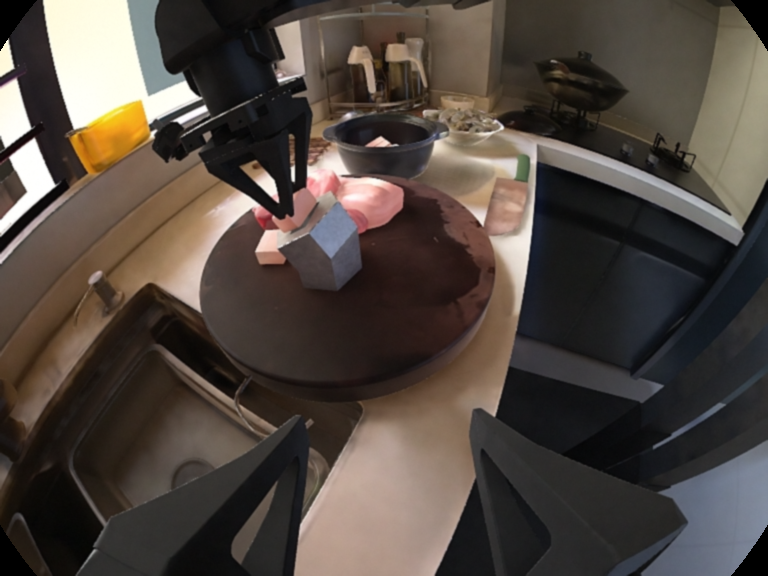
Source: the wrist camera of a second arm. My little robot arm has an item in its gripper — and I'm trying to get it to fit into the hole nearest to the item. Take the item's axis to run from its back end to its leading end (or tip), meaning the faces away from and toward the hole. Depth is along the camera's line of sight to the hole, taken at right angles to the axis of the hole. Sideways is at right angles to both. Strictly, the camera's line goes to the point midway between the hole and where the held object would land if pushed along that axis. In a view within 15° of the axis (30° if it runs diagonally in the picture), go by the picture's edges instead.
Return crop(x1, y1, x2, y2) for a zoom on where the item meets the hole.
crop(250, 160, 350, 260)
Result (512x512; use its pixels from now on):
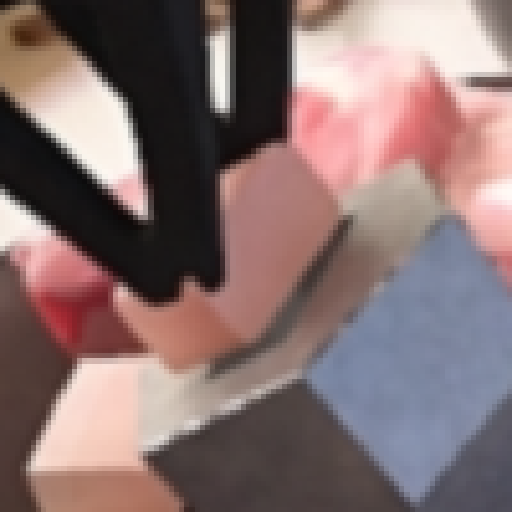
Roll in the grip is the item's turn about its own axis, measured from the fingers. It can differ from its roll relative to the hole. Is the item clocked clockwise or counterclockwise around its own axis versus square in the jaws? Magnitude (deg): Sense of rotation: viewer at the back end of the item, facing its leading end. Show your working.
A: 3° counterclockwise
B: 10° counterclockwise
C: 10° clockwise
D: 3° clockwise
Across its leading end, its midline runs from x=213, y=364 to x=306, y=231
Square in the fingers, that would run from x=226, y=358 to x=293, y=238
So it's rolled about 10° clockwise
So: C
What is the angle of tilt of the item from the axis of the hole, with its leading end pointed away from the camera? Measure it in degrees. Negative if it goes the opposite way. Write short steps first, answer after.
If it were straight, the item would be seen about 73° from end-on
It's seen about 73° from end-on
Its back end leans 73 - 73 = 0°
So: 0
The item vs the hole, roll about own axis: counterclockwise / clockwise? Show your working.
Across its leading end, its midline runs from x=213, y=364 to x=306, y=231
Matched to the hole, that would run from x=223, y=360 to x=296, y=236
So it's rolled about 8° clockwise
So: clockwise
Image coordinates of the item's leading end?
x=261, y=295
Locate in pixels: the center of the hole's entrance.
x=279, y=294
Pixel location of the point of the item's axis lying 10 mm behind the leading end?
x=226, y=253
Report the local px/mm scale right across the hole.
5.7
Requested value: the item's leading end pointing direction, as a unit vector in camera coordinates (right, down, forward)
[0.49, 0.64, 0.59]
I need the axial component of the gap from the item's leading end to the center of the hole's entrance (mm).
2.1 mm
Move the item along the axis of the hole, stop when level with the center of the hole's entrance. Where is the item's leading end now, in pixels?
x=268, y=303
